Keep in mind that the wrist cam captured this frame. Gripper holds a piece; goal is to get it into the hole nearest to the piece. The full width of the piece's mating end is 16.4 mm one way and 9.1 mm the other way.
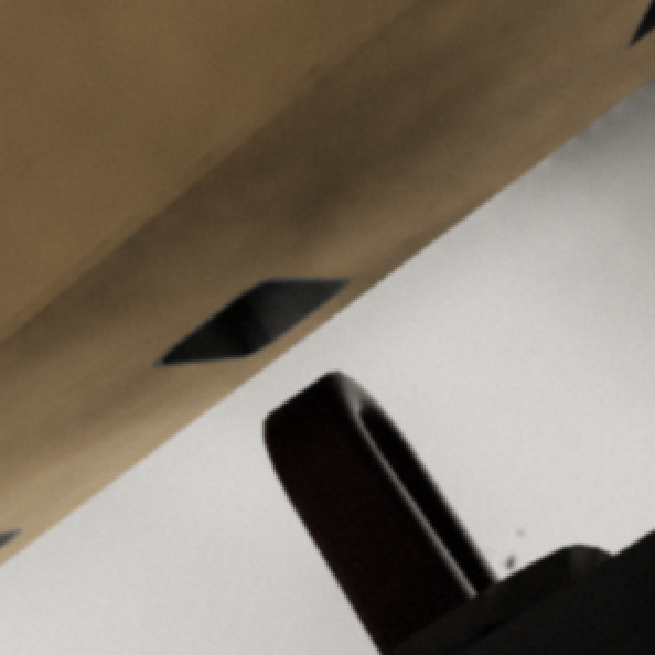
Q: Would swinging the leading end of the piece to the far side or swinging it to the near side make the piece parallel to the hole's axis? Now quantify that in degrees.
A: Near side, 1°

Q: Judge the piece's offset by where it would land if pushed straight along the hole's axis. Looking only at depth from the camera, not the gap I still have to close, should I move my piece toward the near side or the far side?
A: Toward the near side.

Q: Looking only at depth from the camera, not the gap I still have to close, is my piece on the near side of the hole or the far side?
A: It's on the far side.

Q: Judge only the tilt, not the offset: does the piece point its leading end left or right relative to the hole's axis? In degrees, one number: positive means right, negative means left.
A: 0

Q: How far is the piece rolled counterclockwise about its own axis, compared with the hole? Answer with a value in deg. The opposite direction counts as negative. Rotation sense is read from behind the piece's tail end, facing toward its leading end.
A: -8

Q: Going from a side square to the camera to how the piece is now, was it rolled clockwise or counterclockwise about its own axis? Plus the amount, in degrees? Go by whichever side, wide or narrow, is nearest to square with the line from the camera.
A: Counterclockwise, 14°

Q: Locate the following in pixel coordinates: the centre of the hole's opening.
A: (256, 321)

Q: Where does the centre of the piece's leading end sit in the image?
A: (301, 390)

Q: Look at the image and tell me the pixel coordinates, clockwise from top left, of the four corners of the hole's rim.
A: (152, 364), (259, 282), (350, 281), (253, 355)

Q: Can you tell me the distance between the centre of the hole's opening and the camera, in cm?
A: 13.9 cm

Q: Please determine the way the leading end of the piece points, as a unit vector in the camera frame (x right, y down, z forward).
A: [-0.52, -0.84, 0.11]

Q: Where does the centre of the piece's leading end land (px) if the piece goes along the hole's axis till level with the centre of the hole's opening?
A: (260, 324)
